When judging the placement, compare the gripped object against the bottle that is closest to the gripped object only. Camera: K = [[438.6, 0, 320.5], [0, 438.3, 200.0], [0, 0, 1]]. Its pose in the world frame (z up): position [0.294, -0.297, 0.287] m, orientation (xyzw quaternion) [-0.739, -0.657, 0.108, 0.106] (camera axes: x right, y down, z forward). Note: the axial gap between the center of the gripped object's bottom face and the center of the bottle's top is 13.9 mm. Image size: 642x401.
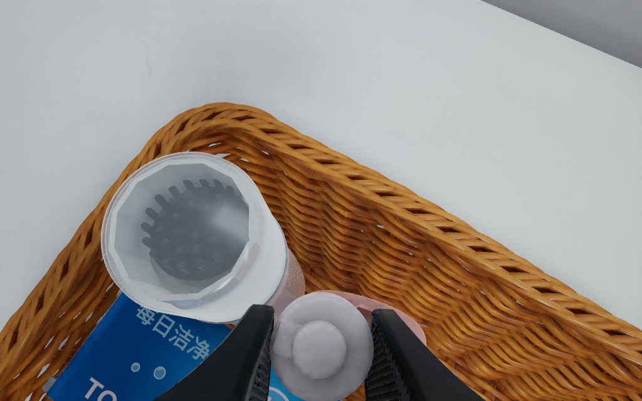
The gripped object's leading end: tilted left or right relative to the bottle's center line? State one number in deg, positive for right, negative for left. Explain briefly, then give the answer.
Leading end at [320, 339]
10 mm back along its center line: [321, 345]
If it were straight, that would be at [319, 339]
The difference has a component of 1.9 px right
At about 3.98 px/mm, that's 1.9 / 3.98 = 0.5 mm
Its rear end leans asin(0.5 / 10) = 3° that way, so its leading end points left
Answer: -3

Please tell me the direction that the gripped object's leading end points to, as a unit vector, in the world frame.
[-0.16, -0.03, -0.99]

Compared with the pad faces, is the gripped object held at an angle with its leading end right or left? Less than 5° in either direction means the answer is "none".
none

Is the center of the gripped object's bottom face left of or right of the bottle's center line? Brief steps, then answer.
Leading end at [320, 339], bottle at [364, 333]
Gap along the axis ≈ 13.9 mm
Pushed straight on, it lands at [321, 338]
Its miss has a component of 42.7 px left
Scale that way ≈ 3.3 px/mm
Offset = 42.7 / 3.3 = 12.9 mm
Answer: Left

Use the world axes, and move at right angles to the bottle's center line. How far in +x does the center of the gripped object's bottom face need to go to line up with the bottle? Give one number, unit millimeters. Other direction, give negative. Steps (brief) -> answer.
Move right ≈ 12.9 mm, along [0.11, 0.99, 0.00]
Move down in the image ≈ -1.6 mm, along [0.99, -0.11, 0.00]
x: 12.9 × 0.11 + -1.6 × 0.99 = -0.2 mm
Answer: -0.2

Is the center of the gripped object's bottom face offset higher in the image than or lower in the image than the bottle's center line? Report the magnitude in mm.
Lower, 1.6 mm

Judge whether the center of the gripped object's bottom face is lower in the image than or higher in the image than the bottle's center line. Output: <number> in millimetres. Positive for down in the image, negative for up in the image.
1.6

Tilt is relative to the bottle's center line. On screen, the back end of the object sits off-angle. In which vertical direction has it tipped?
Down

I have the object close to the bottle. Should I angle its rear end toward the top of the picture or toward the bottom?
Top

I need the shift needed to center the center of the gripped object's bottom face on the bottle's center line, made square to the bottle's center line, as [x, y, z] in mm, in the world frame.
[-0.1, 13.0, 0.0]

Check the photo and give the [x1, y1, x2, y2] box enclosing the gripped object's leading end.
[273, 291, 366, 387]

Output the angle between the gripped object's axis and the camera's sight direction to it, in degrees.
9°

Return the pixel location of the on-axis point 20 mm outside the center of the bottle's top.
[369, 332]

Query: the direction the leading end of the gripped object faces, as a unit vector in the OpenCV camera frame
[-0.03, 0.14, 0.99]

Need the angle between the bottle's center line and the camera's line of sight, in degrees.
4°

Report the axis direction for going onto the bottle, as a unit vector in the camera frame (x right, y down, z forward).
[0.02, 0.30, 0.95]

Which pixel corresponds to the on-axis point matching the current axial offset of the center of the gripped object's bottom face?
[367, 333]
